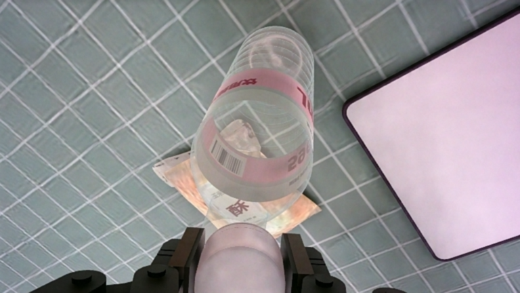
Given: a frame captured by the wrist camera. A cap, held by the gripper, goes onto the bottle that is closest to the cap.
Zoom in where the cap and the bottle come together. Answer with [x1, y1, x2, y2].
[160, 153, 300, 293]
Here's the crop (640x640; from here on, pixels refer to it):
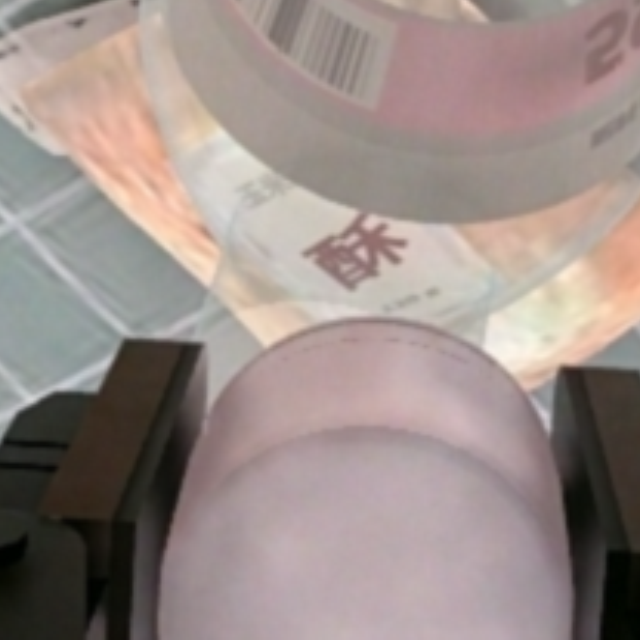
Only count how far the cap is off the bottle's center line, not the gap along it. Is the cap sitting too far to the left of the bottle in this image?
No
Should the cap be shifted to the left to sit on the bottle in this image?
Yes
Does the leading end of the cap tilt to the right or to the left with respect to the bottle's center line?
Left
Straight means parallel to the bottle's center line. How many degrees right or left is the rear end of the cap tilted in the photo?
3° right.
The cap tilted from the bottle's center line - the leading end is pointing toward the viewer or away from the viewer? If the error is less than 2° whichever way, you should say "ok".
Away
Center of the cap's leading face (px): (373, 488)
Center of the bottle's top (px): (322, 414)
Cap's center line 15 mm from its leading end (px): (367, 579)
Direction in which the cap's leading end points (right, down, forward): [-0.02, -0.18, 0.98]
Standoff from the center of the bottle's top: 7 mm
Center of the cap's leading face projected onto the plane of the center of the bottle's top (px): (386, 426)
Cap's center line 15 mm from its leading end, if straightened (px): (343, 636)
